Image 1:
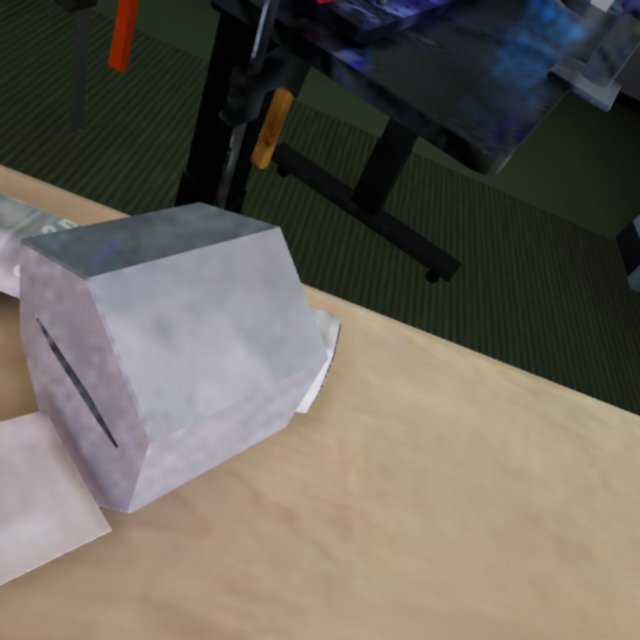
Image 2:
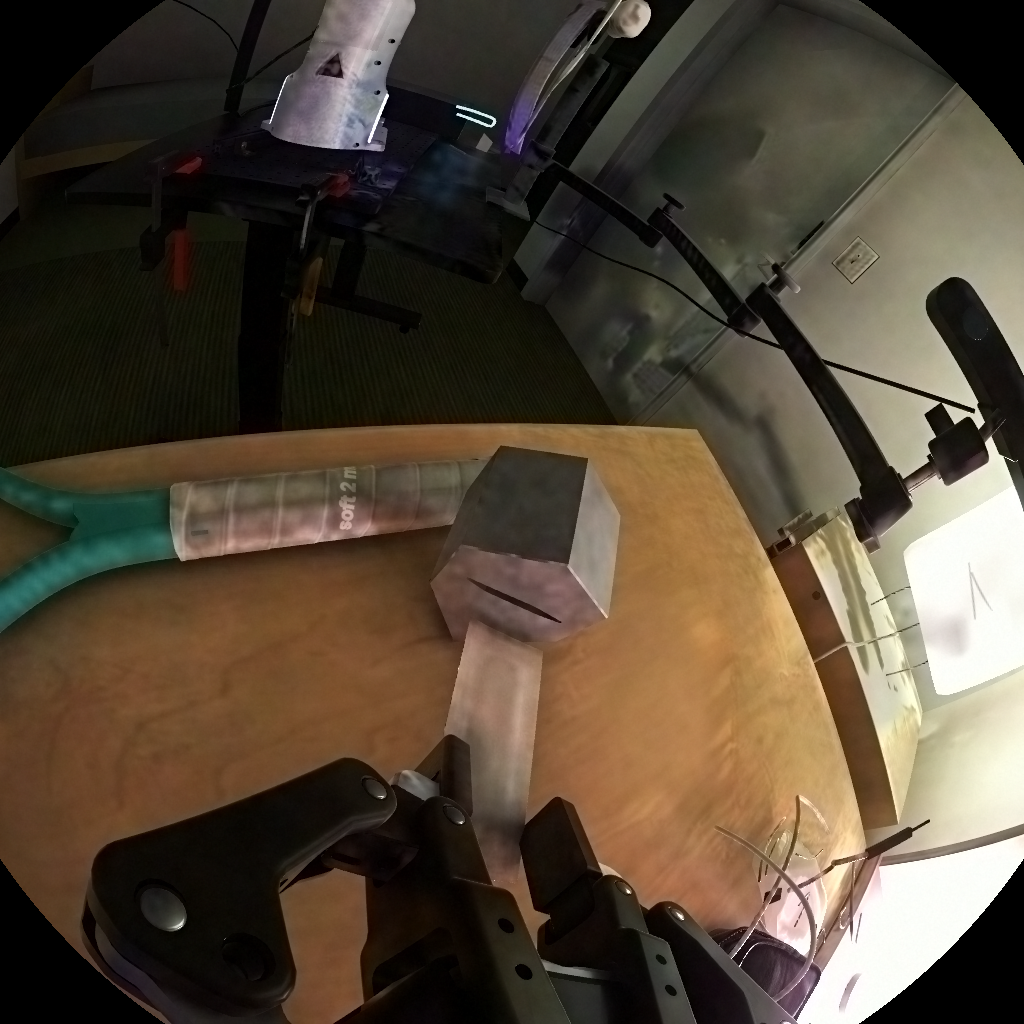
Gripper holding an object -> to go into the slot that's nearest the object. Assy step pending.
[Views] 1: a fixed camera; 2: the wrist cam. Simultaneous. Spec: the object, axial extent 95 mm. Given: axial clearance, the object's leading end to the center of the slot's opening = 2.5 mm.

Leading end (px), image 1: (77, 468)
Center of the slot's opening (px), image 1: (74, 378)
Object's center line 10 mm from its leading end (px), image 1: (37, 483)
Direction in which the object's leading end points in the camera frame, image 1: [0.60, -0.15, 0.78]
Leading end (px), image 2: (507, 635)
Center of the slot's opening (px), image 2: (515, 601)
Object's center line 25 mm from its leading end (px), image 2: (499, 688)
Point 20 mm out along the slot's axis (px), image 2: (501, 652)
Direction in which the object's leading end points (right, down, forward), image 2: [0.12, -0.62, 0.78]
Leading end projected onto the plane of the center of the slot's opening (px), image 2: (509, 629)
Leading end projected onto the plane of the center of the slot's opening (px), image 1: (87, 463)
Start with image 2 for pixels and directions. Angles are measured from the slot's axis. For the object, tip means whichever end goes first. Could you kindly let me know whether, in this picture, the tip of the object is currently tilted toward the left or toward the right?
The tip is tilted toward the left.
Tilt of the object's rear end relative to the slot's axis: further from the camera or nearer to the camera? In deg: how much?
12° nearer
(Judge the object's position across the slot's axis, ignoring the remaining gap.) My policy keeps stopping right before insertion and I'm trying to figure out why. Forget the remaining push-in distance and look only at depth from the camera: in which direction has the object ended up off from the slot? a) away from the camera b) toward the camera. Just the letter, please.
a
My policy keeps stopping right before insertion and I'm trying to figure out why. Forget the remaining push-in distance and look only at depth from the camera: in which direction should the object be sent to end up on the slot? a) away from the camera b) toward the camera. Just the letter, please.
b
